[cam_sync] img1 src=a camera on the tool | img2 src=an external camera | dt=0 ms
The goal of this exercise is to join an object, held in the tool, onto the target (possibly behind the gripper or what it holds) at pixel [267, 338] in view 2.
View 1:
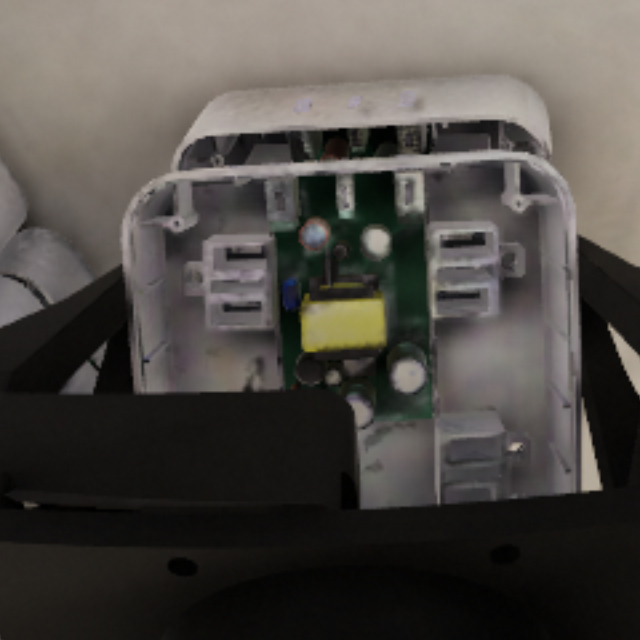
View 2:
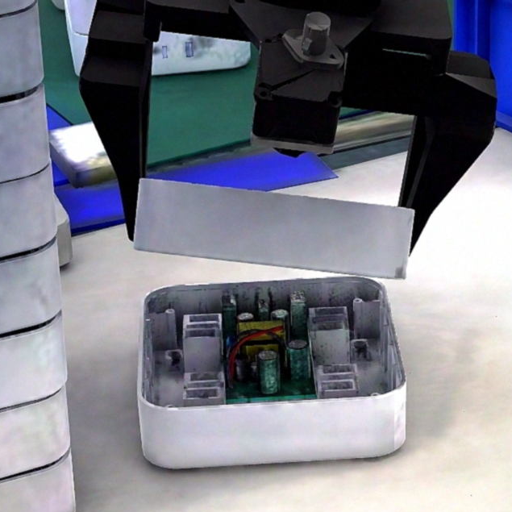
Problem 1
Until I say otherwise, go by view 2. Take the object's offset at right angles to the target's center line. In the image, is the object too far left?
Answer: No
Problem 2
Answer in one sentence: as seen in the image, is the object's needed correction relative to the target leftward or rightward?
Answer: Its needed correction is leftward.
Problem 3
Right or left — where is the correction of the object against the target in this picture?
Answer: Left
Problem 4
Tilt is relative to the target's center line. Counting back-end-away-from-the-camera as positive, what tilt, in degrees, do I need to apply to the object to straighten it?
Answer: -26 degrees
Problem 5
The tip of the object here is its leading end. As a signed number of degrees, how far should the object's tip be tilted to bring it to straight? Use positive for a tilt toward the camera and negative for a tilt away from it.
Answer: -26°
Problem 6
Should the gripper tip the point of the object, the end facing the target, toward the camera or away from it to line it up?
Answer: Away from it
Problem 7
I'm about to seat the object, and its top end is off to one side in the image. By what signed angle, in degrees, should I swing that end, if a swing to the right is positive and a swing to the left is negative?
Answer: -9°
